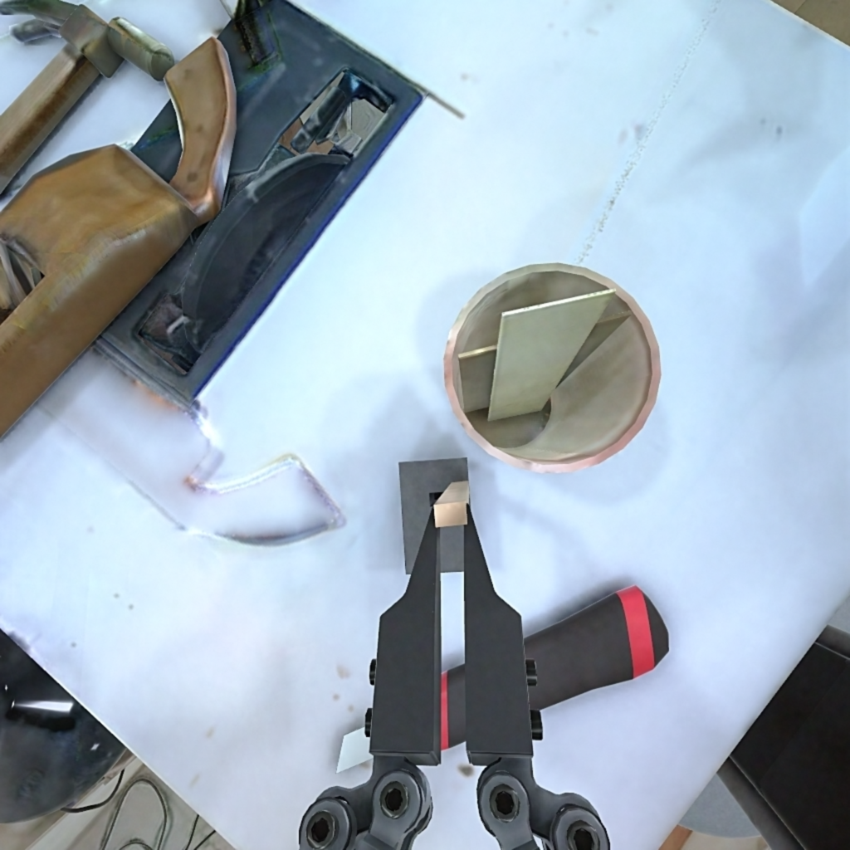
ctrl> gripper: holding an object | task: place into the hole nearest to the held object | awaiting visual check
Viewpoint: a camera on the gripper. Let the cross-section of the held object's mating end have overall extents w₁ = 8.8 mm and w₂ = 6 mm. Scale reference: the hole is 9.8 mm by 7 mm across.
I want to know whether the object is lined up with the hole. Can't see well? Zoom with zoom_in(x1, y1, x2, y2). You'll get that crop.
zoom_in(430, 420, 530, 520)
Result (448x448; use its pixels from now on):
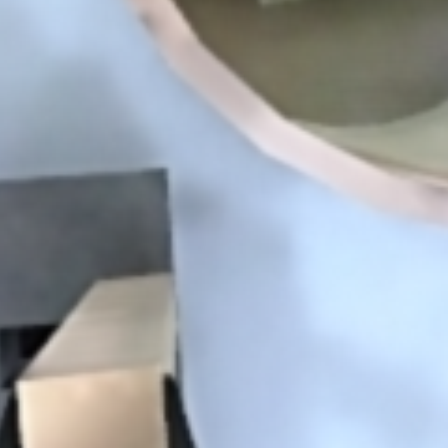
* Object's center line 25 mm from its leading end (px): [130, 320]
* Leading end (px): [137, 303]
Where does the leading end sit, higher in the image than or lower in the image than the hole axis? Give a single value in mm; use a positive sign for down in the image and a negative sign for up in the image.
-6
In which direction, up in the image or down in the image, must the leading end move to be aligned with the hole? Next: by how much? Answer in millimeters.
6 mm down
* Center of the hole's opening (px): [40, 356]
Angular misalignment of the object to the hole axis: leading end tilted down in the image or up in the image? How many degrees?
0°
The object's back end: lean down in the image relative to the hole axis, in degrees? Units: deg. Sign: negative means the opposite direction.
0
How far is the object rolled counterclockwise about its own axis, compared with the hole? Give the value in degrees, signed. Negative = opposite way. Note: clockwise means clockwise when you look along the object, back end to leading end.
3
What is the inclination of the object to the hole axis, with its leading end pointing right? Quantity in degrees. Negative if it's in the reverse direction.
1
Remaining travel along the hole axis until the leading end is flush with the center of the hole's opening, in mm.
Unclear from nearly end-on: probably 0 to 22 mm. A side view would settle it.
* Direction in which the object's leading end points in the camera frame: [0.10, 0.07, 0.99]
